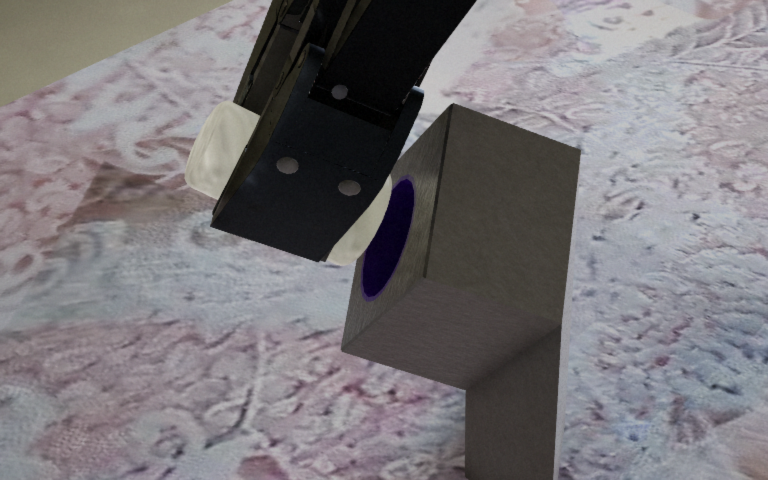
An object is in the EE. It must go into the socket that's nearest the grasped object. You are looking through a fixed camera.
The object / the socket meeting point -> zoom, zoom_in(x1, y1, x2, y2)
zoom_in(160, 20, 490, 350)
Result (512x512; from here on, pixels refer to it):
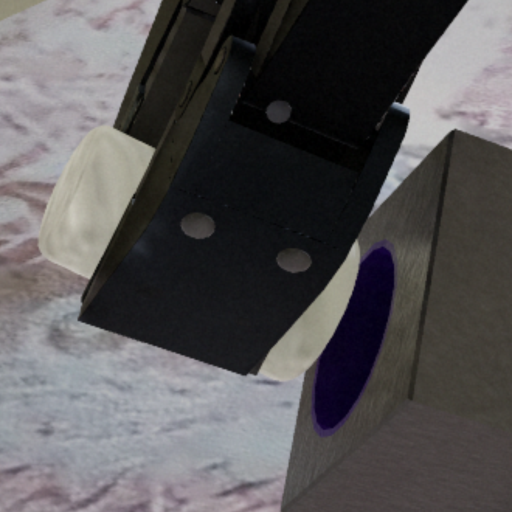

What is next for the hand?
Swing the object's back end 6° down in the image and 2° away from the camera, pivoting on its leading end. Shift the object 2.7 mm down in the image and 8.6 mm toward the camera. Then slide it straight in.
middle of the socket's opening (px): (353, 338)
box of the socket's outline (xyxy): [314, 247, 394, 429]
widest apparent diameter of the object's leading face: 165 px
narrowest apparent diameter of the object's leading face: 49 px
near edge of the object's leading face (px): (346, 317)
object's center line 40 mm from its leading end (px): (91, 198)
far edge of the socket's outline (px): (328, 329)
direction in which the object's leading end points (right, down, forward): [0.86, 0.41, 0.31]
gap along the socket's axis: 3.9 mm
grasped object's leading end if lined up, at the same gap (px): (330, 330)
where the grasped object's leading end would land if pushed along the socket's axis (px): (344, 316)
